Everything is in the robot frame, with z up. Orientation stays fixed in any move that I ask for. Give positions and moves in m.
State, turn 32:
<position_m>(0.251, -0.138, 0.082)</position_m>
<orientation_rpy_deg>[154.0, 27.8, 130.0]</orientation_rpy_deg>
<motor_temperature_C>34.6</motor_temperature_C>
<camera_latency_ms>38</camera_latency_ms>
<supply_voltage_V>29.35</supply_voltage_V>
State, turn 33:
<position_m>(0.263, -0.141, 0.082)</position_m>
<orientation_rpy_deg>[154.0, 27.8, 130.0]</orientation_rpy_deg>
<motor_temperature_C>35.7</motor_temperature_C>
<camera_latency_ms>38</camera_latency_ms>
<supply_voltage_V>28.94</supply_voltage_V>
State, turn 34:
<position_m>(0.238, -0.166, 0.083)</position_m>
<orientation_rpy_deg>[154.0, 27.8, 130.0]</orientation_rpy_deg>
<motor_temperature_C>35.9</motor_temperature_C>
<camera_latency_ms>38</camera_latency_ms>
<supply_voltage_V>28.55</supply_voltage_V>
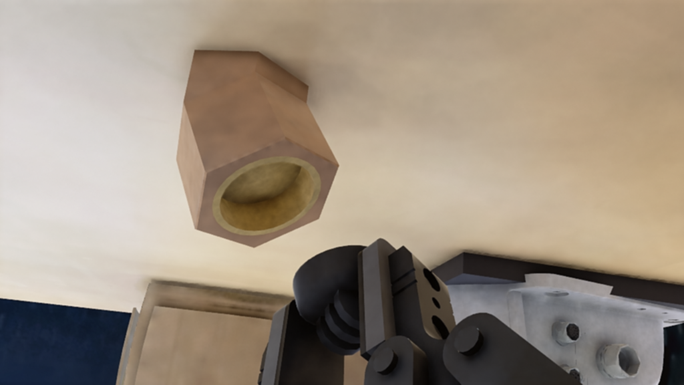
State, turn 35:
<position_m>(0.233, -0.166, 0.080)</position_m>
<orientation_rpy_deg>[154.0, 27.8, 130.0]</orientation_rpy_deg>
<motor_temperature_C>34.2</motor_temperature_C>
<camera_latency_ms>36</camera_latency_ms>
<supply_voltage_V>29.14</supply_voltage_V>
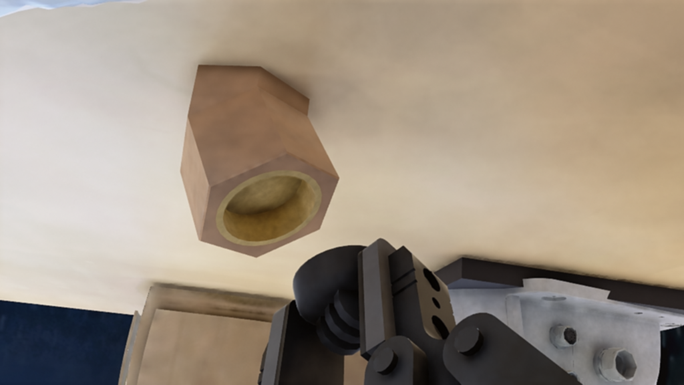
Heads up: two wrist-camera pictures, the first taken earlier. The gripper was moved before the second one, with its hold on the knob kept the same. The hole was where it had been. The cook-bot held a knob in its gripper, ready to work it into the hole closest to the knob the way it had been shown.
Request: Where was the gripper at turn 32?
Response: (0.251, -0.138, 0.082)

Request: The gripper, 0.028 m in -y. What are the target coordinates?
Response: (0.233, -0.194, 0.080)
